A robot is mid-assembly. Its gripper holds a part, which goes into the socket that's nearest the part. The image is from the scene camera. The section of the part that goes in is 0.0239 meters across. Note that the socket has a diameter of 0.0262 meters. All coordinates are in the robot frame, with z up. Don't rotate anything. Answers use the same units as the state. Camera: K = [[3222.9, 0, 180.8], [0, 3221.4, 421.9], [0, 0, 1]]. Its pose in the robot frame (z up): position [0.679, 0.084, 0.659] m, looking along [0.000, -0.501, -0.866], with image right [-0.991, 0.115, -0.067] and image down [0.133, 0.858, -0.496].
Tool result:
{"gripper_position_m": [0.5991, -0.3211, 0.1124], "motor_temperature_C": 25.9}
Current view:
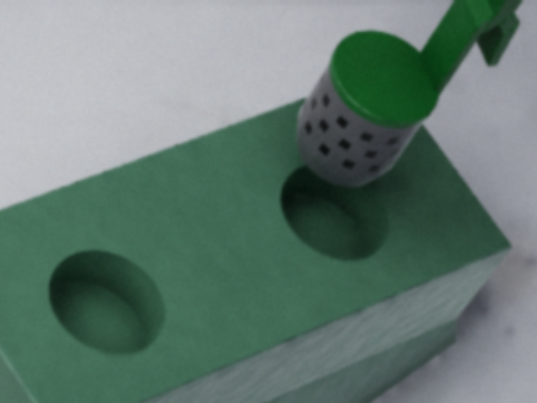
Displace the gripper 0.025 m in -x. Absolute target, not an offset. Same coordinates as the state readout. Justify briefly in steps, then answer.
Now at [0.5991, -0.3211, 0.1124]
Move by [-0.0250, 0.0000, 0.0000]
x: 0.5991 - 0.0250 = 0.5741
y: -0.3211 + 0.0000 = -0.3211
z: 0.1124 + 0.0000 = 0.1124
So: [0.5741, -0.3211, 0.1124]
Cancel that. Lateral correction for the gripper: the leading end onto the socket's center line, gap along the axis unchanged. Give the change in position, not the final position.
[-0.0023, 0.0088, -0.0010]
